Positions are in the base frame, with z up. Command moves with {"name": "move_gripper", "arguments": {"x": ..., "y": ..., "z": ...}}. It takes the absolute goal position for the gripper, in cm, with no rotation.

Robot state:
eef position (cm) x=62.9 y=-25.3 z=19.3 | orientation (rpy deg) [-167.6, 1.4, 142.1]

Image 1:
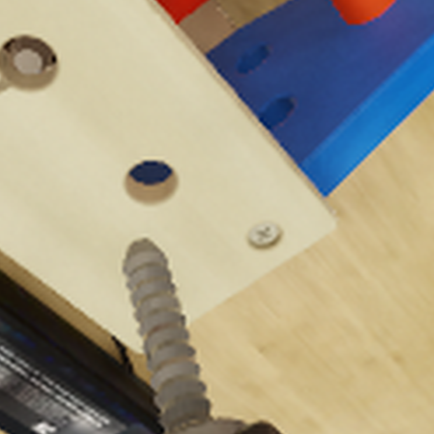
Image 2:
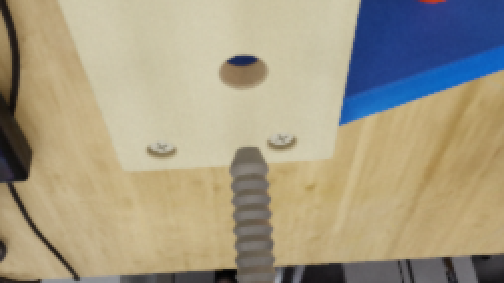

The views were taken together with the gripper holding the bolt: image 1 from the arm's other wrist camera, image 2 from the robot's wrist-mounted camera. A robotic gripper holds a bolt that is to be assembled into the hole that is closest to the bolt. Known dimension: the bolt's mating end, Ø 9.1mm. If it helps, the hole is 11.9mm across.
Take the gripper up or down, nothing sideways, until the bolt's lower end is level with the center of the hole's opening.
{"name": "move_gripper", "arguments": {"x": 62.9, "y": -25.3, "z": 16.5}}
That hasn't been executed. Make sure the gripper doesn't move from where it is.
{"name": "move_gripper", "arguments": {"x": 62.9, "y": -25.3, "z": 19.3}}
